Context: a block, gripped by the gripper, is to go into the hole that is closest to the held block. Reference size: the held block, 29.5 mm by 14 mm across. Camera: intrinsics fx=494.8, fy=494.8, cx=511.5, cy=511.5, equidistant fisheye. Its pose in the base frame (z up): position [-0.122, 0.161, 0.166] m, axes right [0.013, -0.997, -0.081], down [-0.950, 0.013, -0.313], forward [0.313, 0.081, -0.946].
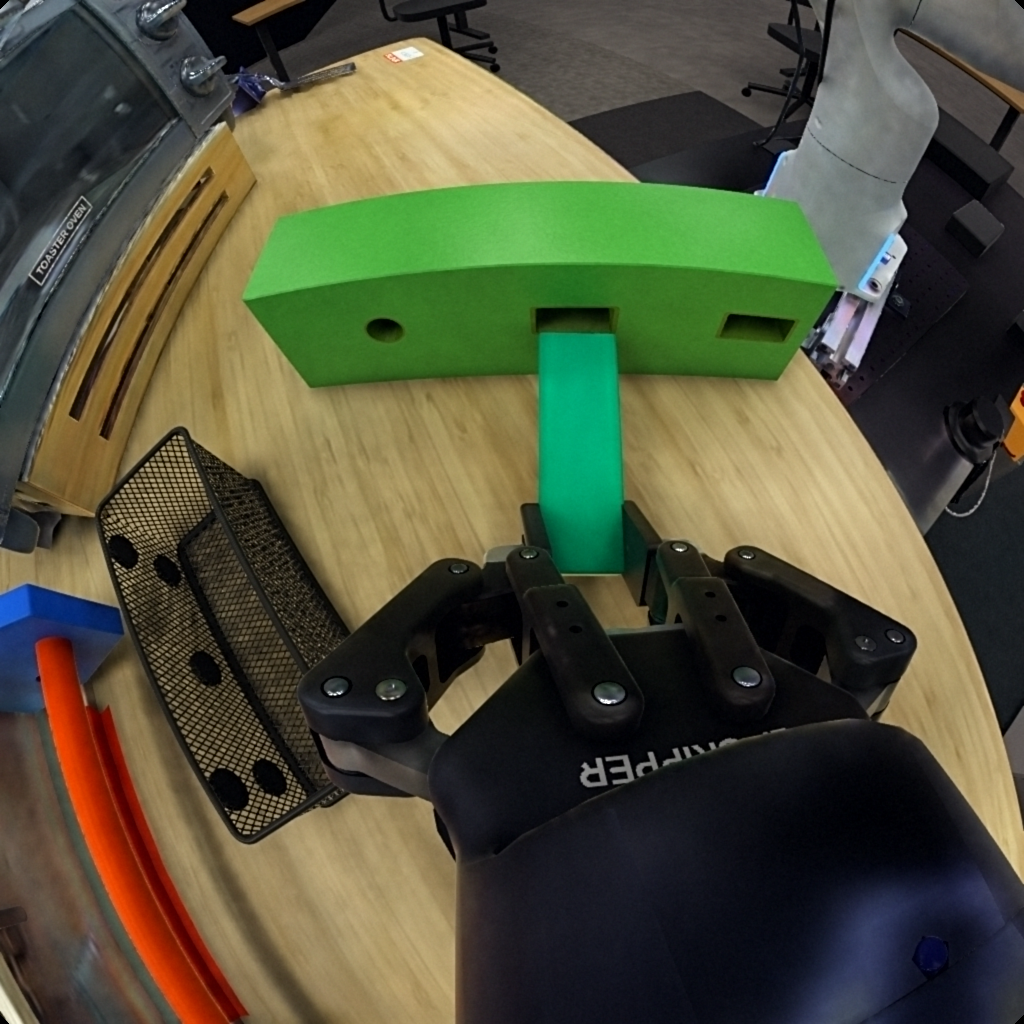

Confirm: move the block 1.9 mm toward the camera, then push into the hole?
Not yet. Swing the block's back end 7 degrees toward the camera, pivoting on its leading end. Then make that move, and guide it straight in.
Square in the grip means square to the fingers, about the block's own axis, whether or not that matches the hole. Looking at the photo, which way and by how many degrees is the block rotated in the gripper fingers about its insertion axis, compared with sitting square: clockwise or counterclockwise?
counterclockwise, 6°
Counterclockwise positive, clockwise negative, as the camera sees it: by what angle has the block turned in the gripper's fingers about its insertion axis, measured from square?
6°
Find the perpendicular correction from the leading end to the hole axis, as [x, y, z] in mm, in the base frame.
[0.0, 0.4, 1.9]
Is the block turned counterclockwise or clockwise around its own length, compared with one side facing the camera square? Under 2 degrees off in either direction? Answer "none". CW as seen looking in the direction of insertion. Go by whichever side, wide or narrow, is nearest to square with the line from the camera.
Clockwise
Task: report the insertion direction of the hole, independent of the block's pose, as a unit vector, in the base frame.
[1.00, -0.01, 0.00]
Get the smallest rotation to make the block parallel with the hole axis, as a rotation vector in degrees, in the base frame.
[0, 8, 1]
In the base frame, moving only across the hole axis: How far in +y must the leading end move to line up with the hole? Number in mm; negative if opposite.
0.4
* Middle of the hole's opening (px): x=574, y=320
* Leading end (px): x=576, y=340
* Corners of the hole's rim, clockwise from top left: x=534, y=308, x=615, y=307, x=611, y=332, x=536, y=333
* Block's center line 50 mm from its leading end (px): x=579, y=461
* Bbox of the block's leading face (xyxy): [538, 331, 615, 350]
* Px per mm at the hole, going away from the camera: 1.6
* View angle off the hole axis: 50 degrees
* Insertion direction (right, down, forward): [0.02, -0.95, 0.31]
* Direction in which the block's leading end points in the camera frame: [0.02, -0.98, 0.18]
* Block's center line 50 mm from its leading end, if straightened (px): x=582, y=455
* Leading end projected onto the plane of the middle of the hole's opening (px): x=575, y=323
